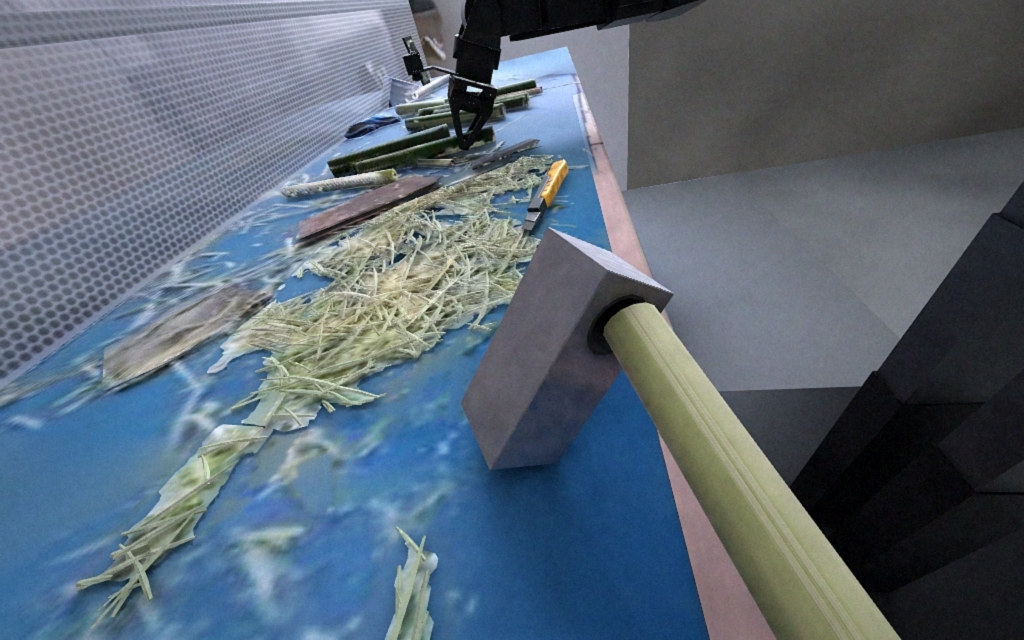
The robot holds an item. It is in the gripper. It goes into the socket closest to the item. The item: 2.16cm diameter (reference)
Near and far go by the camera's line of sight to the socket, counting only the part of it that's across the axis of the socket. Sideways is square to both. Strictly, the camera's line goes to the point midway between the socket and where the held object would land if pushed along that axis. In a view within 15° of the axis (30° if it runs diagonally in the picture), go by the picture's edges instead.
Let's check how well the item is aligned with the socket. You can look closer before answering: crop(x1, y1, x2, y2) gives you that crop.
crop(480, 210, 830, 560)
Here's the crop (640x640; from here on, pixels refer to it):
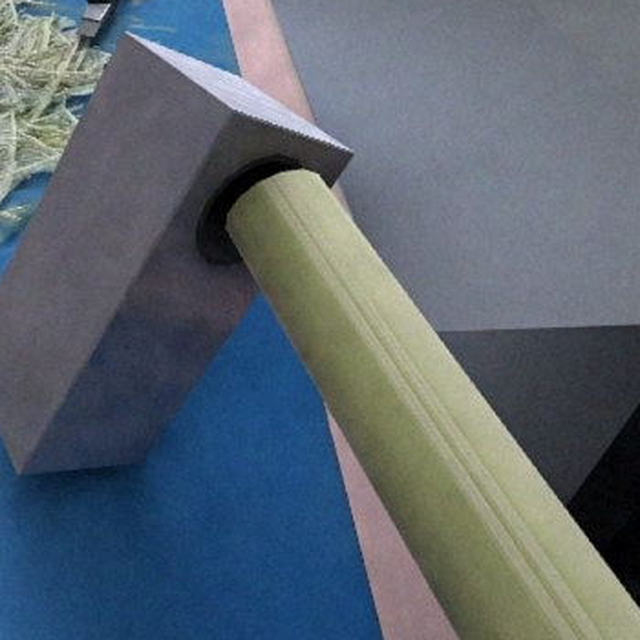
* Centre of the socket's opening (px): (252, 212)
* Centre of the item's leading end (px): (274, 206)
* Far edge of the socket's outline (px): (277, 234)
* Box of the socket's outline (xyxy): [202, 161, 299, 259]
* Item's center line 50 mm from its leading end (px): (424, 438)
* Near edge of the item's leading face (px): (251, 187)
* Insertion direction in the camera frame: [-0.41, -0.54, 0.73]
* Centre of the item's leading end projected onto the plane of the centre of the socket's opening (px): (264, 198)
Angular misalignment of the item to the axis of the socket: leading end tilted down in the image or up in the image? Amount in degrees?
Up, 15°
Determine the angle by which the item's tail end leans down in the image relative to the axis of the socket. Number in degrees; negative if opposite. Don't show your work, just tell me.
+15
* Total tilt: 15°
